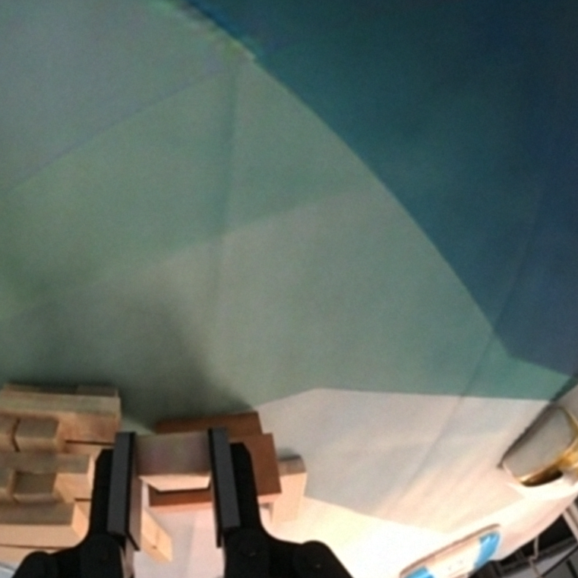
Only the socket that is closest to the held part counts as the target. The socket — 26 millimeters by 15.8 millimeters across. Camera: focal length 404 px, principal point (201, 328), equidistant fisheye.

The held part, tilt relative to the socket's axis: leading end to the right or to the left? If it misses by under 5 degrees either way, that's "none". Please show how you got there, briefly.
Leading end at (182, 475)
50 mm back along its center line: (176, 463)
If it were straight, that would be at (170, 451)
The difference has a component of 6.0 px to the right
At about 2.52 px/mm, that's 6.0 / 2.52 = 2.4 mm
Its back end leans asin(2.4 / 50) = 3° that way, so its leading end points to the left
=> none
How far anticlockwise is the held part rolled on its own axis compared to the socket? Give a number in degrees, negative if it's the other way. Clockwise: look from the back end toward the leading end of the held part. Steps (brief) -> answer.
Across its leading end, its midline runs from (158, 476) to (206, 473)
Matched to the socket, that would run from (158, 477) to (206, 473)
So it's rolled about 1° clockwise
=> -1
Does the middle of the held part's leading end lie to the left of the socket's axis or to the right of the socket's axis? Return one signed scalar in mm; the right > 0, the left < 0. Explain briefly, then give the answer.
Leading end at (182, 475), socket at (183, 475)
Gap along the axis ≈ 2.7 mm
Pushed straight in, it lands at (182, 476)
Its miss has a component of 1.3 px to the left
Scale that way ≈ 1.92 px/mm
Offset = 1.3 / 1.92 = 0.7 mm
=> -0.7
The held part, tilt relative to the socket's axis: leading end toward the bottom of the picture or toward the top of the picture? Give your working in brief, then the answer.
Leading end at (182, 475)
50 mm back along its center line: (176, 463)
If it were straight, that would be at (170, 451)
The difference has a component of 11.5 px toward the bottom of the picture
At about 2.42 px/mm, that's 11.5 / 2.42 = 4.8 mm
Its back end leans asin(4.8 / 50) = 6° that way, so its leading end points toward the top of the picture
=> up
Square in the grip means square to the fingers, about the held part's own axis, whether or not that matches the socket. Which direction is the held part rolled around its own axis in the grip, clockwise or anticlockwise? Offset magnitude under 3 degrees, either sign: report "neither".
neither
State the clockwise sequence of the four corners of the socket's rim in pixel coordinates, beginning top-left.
(158, 463), (207, 458), (210, 488), (160, 492)
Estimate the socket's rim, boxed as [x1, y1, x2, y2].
[158, 458, 210, 492]
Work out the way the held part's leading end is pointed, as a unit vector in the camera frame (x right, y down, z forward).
[0.00, 0.44, 0.90]
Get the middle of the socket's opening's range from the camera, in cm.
21.4 cm
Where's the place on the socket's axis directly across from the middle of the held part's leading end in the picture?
(183, 474)
